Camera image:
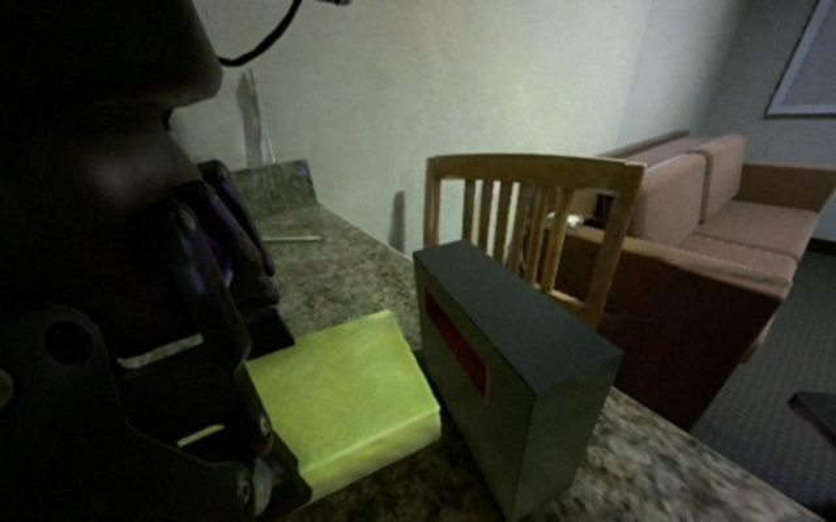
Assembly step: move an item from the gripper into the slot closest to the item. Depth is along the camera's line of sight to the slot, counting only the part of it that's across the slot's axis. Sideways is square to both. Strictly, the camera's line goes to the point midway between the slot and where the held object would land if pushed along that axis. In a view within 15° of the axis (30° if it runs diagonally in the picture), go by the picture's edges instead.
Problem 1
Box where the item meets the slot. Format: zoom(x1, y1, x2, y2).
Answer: zoom(260, 162, 620, 522)
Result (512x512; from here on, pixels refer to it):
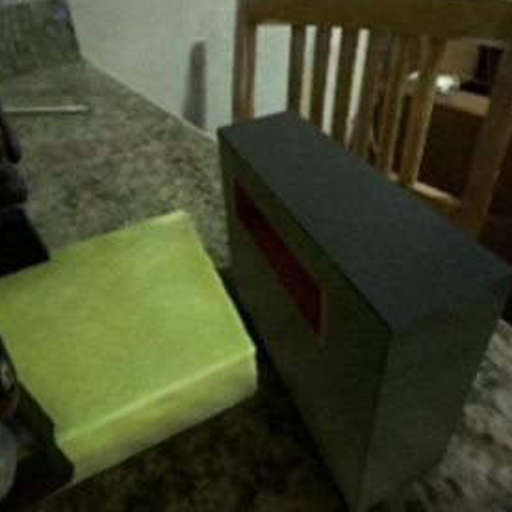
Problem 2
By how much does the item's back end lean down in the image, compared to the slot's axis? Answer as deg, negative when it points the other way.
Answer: 0.8
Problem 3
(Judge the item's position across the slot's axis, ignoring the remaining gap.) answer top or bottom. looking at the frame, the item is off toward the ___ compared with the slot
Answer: bottom
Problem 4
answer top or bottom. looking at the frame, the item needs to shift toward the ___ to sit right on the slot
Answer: top
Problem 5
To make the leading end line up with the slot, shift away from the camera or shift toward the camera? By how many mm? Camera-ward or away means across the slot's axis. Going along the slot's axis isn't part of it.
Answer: Can't tell exactly from this view: somewhere between 3.0 mm away and 13.0 mm away. A closer look or another angle would help.
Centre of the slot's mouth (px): (269, 244)
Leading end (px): (217, 284)
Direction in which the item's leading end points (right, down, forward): [0.92, -0.25, 0.29]
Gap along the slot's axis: 25.7 mm
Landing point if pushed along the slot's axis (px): (281, 260)
